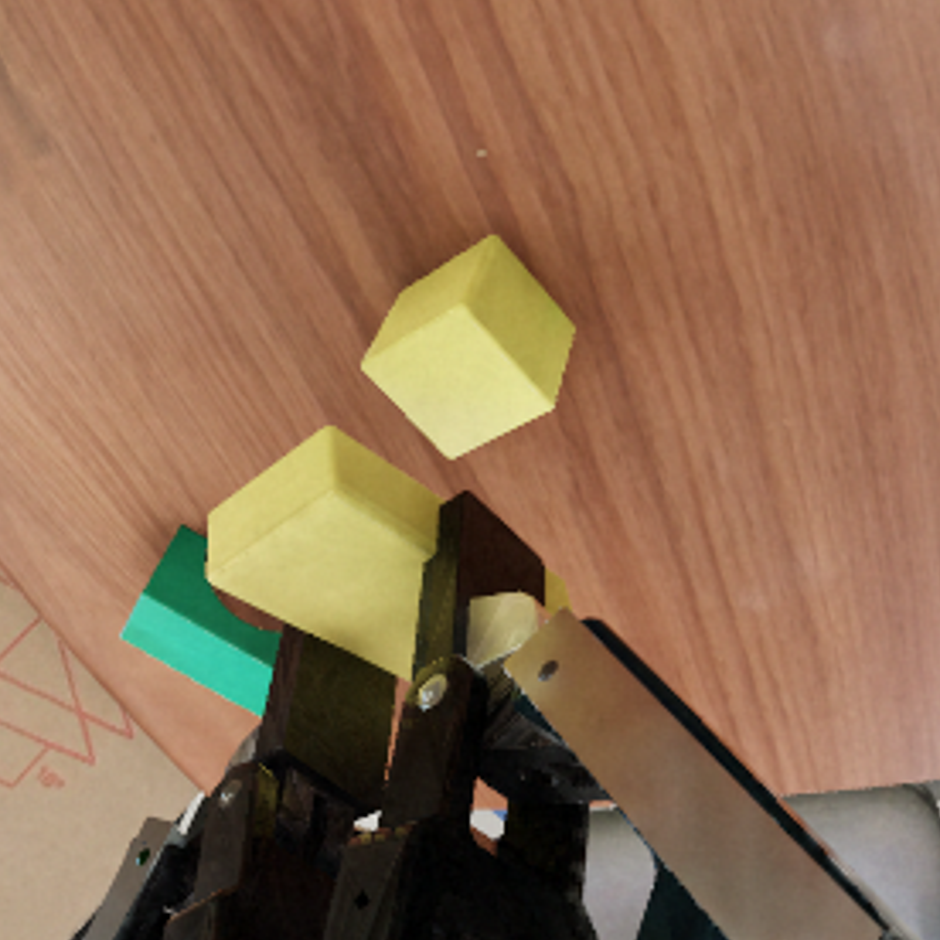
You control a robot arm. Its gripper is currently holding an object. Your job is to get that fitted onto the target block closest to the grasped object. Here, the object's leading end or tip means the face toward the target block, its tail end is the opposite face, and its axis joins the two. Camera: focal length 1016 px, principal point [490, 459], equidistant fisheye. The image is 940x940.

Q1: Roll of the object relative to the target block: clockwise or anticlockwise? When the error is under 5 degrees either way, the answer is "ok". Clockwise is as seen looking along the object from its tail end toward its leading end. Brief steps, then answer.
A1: Across its leading end, its midline runs from [337, 585] to [461, 507]
Matched to the target block, that would run from [338, 585] to [460, 507]
So it's rolled about 1° clockwise
=> ok

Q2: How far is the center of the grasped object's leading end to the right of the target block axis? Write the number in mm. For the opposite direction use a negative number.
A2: 1.0

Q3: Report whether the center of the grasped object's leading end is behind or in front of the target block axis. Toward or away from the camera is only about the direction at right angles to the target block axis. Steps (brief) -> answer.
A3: Leading end at [397, 548], target block at [454, 388]
Gap along the axis ≈ 42.5 mm
Pushed straight on, it lands at [456, 398]
Its miss has a component of 8.8 px away from the viewer
Scale that way ≈ 3.85 px/mm
Offset = 8.8 / 3.85 = 2.3 mm
=> Behind

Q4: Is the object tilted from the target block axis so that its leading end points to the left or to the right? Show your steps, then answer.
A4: Leading end at [397, 548]
10 mm back along its center line: [401, 596]
If it were straight, that would be at [380, 590]
The difference has a component of 22.0 px to the right
At about 6.1 px/mm, that's 22.0 / 6.1 = 3.6 mm
Its tail end leans asin(3.6 / 10) = 21° that way, so its leading end points to the left
=> Left
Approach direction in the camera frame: [0.21, -0.64, 0.74]
